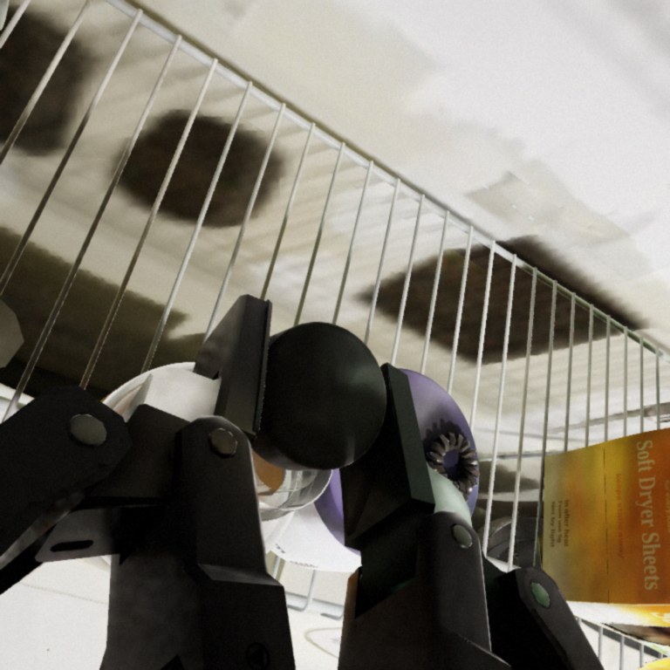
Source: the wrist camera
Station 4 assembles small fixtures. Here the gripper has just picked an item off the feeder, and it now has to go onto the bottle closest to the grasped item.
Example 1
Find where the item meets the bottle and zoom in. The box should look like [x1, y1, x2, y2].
[70, 160, 460, 550]
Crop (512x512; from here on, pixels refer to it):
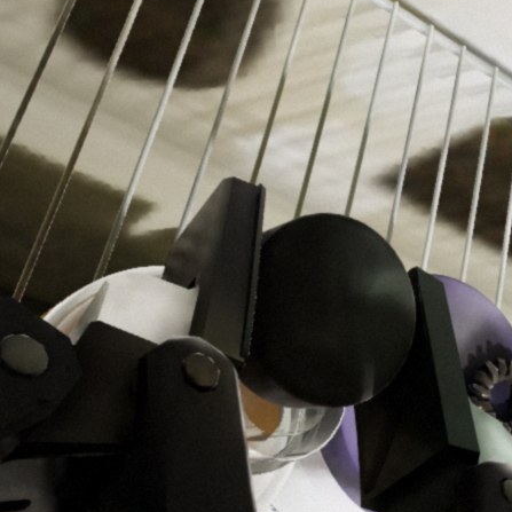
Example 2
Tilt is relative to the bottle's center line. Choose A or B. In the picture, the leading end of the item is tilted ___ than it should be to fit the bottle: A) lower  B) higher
B
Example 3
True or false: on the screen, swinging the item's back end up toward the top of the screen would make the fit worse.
False
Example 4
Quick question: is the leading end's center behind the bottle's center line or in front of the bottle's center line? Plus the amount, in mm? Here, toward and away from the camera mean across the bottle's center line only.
0.9 mm in front
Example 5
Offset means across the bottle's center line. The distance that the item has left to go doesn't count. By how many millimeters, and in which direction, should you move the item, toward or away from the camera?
0.9 mm away from the camera
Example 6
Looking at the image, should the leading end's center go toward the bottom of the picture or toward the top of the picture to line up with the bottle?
down
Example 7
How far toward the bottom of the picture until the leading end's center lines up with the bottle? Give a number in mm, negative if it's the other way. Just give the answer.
11.6
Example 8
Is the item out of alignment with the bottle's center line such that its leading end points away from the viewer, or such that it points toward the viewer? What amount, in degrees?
4° away
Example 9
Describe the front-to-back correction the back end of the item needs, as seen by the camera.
Leaning away from the camera
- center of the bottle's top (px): [290, 388]
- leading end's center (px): [300, 315]
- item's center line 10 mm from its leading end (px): [329, 308]
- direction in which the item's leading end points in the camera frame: [-0.50, 0.19, 0.85]
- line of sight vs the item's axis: 27°
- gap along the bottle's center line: 9.8 mm
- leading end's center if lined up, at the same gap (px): [319, 384]
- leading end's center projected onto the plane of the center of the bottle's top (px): [273, 323]
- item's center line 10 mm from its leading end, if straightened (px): [332, 305]
